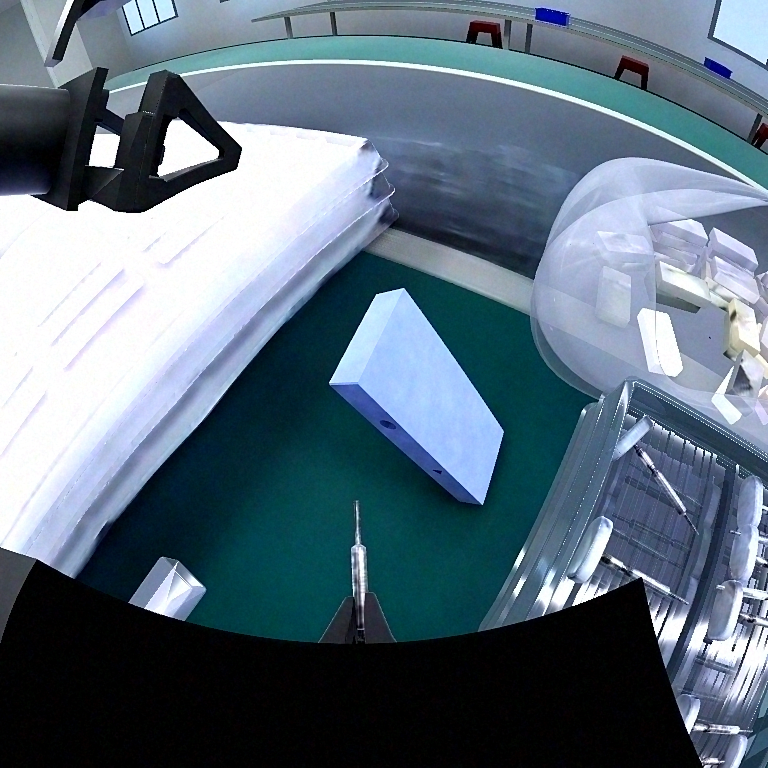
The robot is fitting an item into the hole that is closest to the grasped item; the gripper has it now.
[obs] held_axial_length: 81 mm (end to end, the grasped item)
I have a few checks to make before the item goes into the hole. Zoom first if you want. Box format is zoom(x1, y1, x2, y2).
zoom(250, 410, 470, 630)
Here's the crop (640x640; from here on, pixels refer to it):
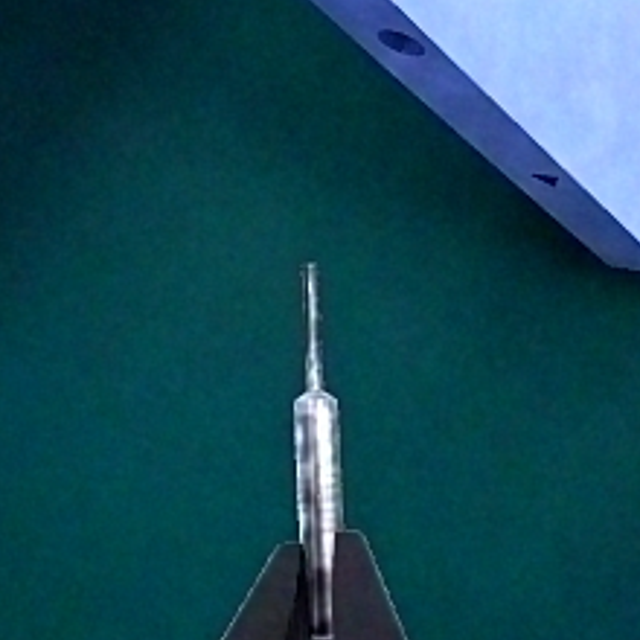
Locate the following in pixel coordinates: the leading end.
[309, 262]
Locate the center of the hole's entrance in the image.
[401, 43]
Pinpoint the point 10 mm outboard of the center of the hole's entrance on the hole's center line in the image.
[375, 103]
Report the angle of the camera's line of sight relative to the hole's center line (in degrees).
68.6°
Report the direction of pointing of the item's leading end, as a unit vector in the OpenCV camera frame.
[-0.06, -0.89, 0.46]
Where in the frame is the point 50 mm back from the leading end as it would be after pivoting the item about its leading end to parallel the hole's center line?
[164, 596]
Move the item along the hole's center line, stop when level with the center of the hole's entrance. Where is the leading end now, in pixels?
[402, 44]
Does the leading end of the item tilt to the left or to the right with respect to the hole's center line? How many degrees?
left, 24.5°
